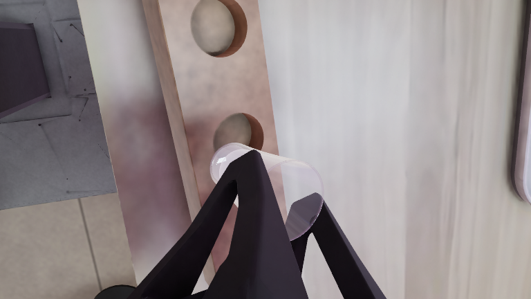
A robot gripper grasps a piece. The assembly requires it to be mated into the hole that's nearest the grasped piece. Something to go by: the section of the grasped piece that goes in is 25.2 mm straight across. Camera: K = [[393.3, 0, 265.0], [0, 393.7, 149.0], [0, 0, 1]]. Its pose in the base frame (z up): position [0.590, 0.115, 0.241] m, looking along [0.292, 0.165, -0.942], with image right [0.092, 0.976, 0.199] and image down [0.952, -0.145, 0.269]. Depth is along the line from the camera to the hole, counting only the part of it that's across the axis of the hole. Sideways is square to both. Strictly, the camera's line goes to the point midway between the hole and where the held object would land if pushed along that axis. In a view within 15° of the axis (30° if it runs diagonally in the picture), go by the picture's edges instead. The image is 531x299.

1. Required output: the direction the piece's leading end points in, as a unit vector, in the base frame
[-0.02, -0.29, -0.96]

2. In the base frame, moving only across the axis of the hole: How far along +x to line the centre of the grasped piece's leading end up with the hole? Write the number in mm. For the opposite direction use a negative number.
-10.2

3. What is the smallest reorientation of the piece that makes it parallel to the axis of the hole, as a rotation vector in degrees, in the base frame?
[0, -1, 0]

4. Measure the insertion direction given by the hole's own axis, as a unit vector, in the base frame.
[0.00, -0.29, -0.96]

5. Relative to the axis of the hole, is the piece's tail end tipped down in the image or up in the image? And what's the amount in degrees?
Down, 0.6 deg
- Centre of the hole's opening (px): (239, 140)
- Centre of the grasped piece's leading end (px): (231, 165)
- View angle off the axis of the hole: 27.3 deg
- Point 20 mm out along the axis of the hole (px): (257, 148)
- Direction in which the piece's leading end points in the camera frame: [-0.48, -0.23, 0.85]
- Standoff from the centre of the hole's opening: 4.7 mm
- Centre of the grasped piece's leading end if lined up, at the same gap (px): (243, 142)
